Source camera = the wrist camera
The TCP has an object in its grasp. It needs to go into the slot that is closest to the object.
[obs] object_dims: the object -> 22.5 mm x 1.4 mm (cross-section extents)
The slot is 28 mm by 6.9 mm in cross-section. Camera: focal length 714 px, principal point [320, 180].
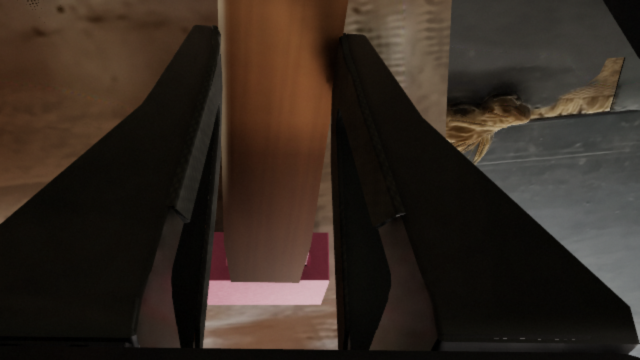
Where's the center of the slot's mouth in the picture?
[268, 255]
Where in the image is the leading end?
[265, 280]
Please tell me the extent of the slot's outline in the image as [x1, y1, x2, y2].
[225, 245, 310, 266]
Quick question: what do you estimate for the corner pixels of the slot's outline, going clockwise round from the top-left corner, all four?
[226, 245], [310, 246], [310, 266], [225, 265]
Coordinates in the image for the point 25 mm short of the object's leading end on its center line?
[268, 231]
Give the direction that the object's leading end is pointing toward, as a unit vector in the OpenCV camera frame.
[-0.09, 0.61, 0.79]
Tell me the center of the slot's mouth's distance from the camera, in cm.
23.9 cm
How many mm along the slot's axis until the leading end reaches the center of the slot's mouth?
Hard to tell from nearly end-on: about 27 to 51 mm. A side view would help.
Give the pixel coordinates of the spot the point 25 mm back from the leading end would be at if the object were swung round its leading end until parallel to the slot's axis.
[264, 258]
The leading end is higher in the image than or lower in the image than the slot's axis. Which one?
lower
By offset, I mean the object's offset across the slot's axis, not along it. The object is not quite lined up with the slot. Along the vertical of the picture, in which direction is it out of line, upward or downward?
Downward
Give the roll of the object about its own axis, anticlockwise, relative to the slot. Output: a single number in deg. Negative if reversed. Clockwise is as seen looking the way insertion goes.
0
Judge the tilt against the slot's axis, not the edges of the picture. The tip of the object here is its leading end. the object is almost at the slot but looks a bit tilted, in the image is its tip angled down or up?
its tip is angled down.
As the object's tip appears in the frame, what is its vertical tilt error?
Tip tilted down
